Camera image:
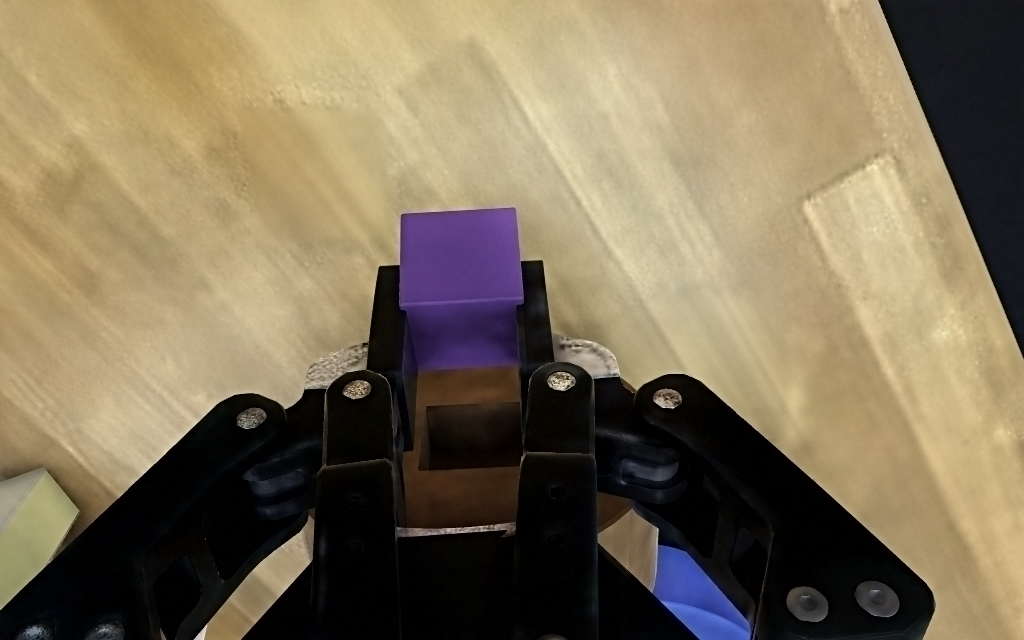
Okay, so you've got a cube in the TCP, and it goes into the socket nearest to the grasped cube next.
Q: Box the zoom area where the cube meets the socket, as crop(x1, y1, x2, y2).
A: crop(260, 140, 650, 530)
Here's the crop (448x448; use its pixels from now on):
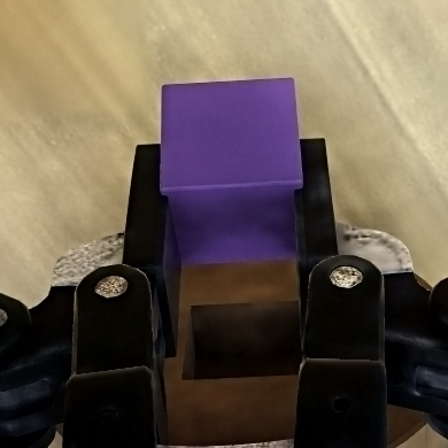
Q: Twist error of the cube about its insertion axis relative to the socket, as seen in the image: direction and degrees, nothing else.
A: counterclockwise 2°
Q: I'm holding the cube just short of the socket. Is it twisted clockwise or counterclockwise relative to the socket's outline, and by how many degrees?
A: Counterclockwise, 2 degrees.
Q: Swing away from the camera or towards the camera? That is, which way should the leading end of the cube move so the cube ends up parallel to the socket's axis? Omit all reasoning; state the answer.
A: Towards
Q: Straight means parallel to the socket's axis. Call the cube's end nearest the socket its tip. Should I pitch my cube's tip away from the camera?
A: No.
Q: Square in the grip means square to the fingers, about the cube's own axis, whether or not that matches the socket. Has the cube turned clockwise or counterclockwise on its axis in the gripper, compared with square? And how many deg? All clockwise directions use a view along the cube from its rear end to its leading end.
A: 1 degree counterclockwise
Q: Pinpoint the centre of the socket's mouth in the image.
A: (248, 338)
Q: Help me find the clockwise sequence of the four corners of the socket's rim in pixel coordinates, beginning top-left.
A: (189, 305), (308, 299), (313, 374), (181, 380)
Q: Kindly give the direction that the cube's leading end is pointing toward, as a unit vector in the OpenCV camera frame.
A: [0.02, 0.58, 0.81]
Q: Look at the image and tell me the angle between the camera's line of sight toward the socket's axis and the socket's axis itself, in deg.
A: 54
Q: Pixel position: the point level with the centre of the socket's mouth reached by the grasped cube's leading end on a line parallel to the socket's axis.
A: (247, 338)
